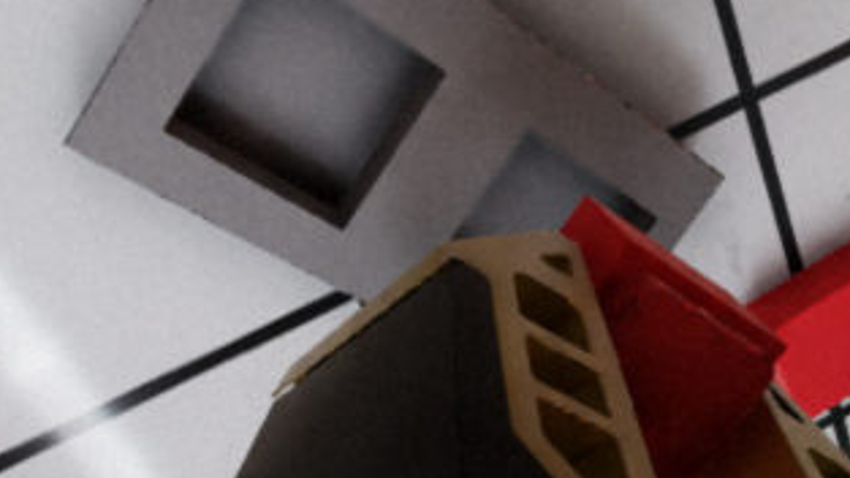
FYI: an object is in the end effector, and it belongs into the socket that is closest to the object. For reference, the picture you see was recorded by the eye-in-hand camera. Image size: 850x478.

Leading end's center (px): [601, 327]
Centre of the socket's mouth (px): [545, 246]
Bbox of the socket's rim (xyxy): [424, 126, 658, 353]
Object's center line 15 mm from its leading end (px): [635, 372]
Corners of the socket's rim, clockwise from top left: [526, 126], [658, 218], [561, 353], [424, 277]
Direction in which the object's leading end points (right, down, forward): [-0.30, -0.41, 0.86]
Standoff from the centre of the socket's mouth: 54.4 mm
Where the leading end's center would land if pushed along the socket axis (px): [510, 219]
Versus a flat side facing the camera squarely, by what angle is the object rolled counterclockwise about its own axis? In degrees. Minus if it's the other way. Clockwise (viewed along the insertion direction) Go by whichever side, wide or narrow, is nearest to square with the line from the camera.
19
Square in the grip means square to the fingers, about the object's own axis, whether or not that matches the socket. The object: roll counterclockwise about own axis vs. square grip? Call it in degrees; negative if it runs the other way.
0
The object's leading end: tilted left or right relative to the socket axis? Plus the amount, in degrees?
1 deg right
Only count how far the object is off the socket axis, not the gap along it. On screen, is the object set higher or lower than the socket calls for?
higher
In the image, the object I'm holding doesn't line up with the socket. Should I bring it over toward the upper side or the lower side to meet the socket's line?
lower
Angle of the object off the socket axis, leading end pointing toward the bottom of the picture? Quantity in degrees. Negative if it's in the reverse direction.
-1
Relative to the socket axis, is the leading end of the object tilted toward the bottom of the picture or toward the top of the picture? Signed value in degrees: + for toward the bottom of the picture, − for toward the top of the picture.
-1
